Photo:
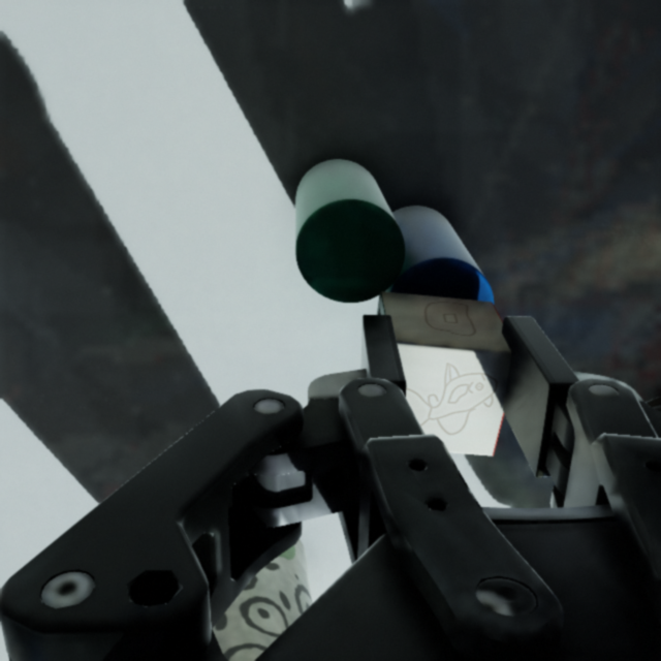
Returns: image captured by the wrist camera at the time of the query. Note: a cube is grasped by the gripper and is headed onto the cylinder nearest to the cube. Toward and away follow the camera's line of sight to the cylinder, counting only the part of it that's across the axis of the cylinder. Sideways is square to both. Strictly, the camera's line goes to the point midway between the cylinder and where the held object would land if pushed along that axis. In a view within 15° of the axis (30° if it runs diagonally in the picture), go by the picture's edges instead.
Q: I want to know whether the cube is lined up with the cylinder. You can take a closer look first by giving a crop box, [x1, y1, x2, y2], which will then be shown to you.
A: [300, 200, 540, 440]
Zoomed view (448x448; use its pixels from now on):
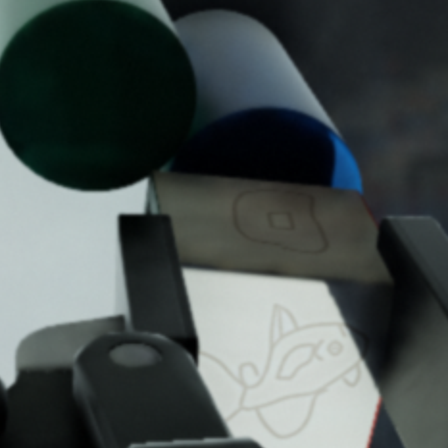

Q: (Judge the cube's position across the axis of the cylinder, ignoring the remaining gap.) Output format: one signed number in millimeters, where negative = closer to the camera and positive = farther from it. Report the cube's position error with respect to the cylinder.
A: 7.0

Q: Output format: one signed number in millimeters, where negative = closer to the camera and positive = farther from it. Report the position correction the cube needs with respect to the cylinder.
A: -7.0

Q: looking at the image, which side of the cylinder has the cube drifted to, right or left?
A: left

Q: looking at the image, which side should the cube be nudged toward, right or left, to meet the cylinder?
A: right

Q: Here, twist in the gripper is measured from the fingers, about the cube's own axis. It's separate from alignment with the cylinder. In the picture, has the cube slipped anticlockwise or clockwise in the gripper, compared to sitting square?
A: clockwise

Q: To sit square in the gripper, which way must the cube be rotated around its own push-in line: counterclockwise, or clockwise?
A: It must be rotated counterclockwise, by 5 degrees.

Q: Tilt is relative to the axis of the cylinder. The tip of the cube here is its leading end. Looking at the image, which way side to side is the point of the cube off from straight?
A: Right

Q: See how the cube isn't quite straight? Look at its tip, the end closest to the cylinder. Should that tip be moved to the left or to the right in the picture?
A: Left

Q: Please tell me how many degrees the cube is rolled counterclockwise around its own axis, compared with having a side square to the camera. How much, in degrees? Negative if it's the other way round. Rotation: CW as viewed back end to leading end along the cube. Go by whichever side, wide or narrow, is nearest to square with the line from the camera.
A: -25

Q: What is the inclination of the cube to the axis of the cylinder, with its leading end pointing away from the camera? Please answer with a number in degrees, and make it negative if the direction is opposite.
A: -3

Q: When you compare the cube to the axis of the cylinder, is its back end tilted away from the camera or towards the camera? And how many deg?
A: Away, 3°

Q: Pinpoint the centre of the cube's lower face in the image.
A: (237,269)

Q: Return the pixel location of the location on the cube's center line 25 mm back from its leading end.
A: (263,358)

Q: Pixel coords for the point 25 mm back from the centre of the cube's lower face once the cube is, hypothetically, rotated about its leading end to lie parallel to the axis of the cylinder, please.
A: (266,348)

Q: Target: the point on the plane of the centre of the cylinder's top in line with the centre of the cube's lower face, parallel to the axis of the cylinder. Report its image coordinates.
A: (234,263)
